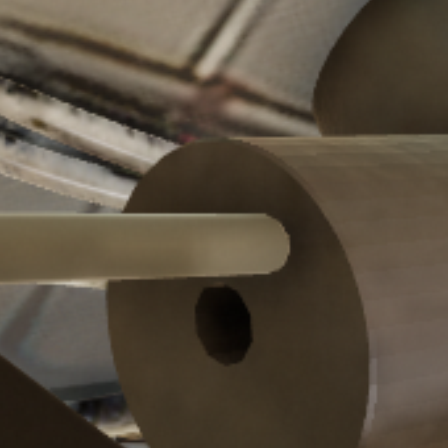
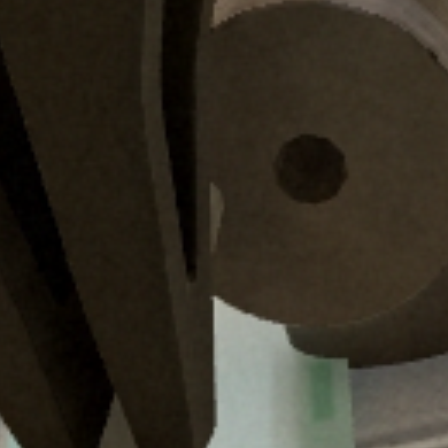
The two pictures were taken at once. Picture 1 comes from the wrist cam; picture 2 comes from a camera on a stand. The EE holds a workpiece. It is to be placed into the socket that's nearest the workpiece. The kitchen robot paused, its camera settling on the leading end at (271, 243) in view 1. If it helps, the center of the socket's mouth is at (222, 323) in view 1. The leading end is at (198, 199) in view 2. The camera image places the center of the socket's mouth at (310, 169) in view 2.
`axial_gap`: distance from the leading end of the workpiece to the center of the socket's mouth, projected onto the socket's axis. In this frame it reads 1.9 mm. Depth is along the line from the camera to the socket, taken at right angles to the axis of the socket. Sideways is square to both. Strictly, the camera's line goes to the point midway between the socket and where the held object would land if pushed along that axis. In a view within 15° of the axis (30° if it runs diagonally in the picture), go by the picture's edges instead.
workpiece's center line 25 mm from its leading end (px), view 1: (63, 246)
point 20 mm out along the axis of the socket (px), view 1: (69, 344)
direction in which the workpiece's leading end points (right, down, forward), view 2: [-0.04, -0.40, 0.92]
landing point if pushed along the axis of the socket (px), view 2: (200, 194)
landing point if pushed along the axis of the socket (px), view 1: (285, 242)
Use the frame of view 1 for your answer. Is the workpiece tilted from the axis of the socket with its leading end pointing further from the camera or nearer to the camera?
nearer
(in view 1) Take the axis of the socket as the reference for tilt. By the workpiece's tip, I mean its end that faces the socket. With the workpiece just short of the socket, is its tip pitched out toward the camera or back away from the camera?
Out toward the camera
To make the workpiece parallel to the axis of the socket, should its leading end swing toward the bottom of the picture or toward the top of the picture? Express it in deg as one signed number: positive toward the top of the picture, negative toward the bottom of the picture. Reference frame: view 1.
3
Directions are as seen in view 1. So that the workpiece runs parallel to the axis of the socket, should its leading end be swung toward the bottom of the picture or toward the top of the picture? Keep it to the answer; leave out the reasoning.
up
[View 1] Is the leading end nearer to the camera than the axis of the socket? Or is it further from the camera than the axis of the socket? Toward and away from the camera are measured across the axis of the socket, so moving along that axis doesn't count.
nearer
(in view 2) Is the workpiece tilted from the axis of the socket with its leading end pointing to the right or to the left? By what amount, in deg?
left, 2°
